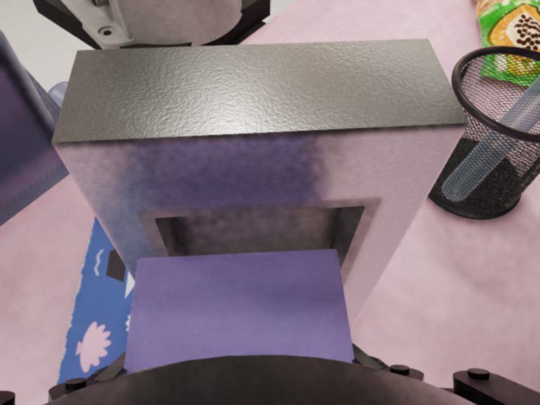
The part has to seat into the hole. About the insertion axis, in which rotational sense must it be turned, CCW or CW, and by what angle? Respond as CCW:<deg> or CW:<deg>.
CCW:2
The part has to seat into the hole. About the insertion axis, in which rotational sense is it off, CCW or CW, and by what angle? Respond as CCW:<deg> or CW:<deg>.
CW:2
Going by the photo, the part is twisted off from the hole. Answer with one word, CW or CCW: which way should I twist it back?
CCW
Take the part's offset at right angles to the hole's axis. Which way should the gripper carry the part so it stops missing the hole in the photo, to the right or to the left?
It should carry it to the right.
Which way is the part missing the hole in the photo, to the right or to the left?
It's missing it to the left.
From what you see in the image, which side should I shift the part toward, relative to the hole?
The right
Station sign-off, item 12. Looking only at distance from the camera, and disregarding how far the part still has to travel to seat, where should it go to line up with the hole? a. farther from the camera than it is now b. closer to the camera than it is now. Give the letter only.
b
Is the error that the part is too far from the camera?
Yes
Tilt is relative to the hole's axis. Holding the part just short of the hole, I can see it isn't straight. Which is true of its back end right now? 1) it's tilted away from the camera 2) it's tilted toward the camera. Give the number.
1
